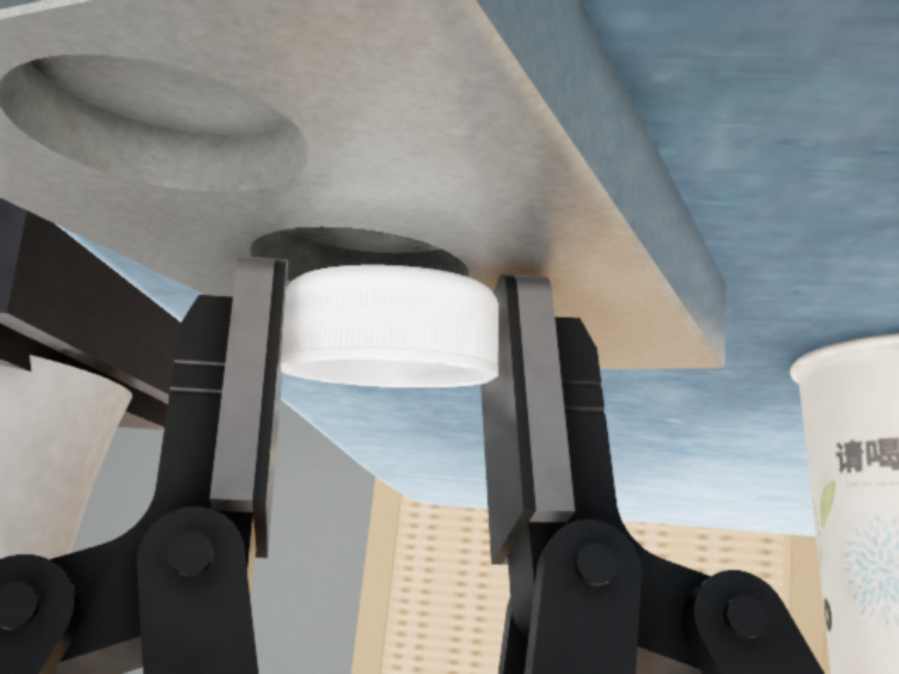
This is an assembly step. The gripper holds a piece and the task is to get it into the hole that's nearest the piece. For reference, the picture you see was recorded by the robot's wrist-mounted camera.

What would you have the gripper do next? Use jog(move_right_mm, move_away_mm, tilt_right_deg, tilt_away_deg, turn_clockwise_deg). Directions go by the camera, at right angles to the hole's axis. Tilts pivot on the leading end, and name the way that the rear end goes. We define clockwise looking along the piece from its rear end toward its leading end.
jog(-5.1, 2.3, -3, -4, 0)
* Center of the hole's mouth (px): (360, 266)
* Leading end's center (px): (392, 286)
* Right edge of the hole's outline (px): (468, 278)
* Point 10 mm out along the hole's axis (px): (352, 329)
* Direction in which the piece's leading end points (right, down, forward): [0.03, -0.99, 0.17]
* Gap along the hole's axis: 3.3 mm
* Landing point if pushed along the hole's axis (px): (394, 265)
